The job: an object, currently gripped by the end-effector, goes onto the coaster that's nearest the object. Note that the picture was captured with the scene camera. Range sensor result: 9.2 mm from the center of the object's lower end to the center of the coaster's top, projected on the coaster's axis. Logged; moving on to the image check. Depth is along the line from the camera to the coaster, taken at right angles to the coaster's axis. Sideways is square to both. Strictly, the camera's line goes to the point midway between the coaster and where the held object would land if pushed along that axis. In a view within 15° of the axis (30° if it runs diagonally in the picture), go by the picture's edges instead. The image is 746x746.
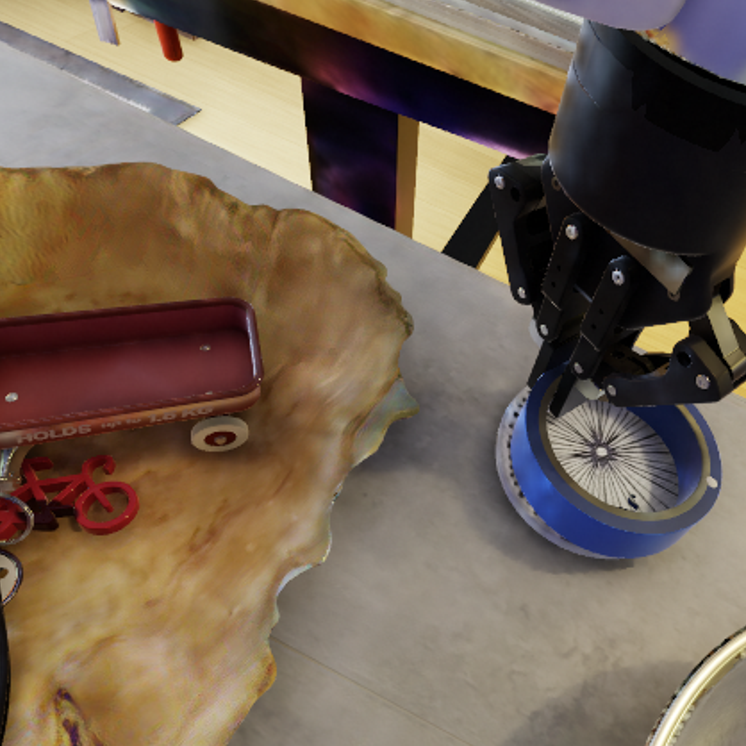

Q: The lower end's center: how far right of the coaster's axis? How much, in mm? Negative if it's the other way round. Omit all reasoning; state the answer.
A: 5.2

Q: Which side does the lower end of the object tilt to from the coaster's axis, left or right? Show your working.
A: Lower end at [606, 463]
20 mm back along its center line: [623, 440]
If it were straight, that would be at [619, 442]
The difference has a component of 2.3 px right
At about 2.25 px/mm, that's 2.3 / 2.25 = 1.0 mm
Its top leans asin(1.0 / 20) = 3° that way, so its lower end points left
So: Left

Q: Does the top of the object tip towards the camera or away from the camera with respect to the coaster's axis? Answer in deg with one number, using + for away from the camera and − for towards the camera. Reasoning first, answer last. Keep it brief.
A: If it were straight, the object would be seen about 34° from end-on
It's seen about 39° from end-on
Its top leans 39 - 34 = 5° away from the camera, so its lower end points towards the camera
So: 5

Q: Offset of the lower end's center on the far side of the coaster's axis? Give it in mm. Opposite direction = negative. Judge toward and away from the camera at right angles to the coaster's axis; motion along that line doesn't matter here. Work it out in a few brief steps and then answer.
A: Lower end at [606, 463], coaster at [600, 452]
Gap along the axis ≈ 9.2 mm
Pushed straight on, it lands at [601, 472]
Its miss has a component of 17.1 px towards the camera
Scale that way ≈ 1.7 px/mm
Offset = 17.1 / 1.7 = 10.1 mm
So: -10.1

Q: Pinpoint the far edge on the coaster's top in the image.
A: [641, 384]

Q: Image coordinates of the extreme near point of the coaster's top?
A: [550, 534]

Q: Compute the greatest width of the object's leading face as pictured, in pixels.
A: 203 px

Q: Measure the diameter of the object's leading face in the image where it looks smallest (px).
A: 155 px

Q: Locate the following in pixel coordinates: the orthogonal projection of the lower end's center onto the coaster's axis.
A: [606, 442]
